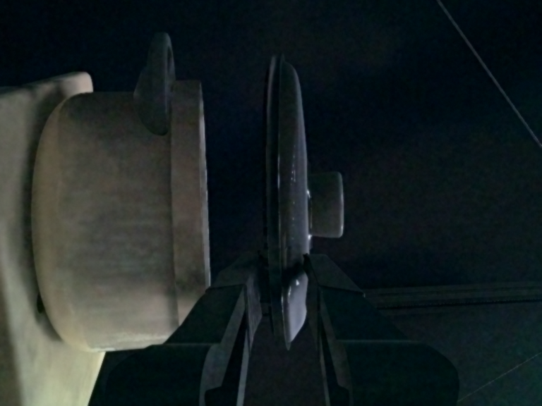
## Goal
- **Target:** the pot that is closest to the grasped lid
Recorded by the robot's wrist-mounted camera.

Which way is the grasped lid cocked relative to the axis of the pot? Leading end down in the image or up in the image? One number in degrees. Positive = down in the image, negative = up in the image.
-1

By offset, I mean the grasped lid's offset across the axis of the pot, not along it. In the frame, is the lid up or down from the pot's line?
It's up from the line in the frame.

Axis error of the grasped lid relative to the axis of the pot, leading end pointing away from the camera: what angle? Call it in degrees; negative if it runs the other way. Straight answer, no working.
+10
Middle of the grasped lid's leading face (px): (273, 202)
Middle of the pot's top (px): (206, 216)
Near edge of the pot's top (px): (202, 218)
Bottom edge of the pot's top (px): (211, 351)
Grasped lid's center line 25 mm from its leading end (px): (333, 200)
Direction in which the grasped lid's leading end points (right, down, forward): [-1.00, 0.02, 0.07]
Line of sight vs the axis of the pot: 89°
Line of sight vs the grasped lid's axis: 86°
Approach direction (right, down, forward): [-0.99, 0.04, -0.10]
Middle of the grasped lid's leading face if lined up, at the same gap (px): (272, 214)
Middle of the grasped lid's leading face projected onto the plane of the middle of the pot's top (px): (205, 204)
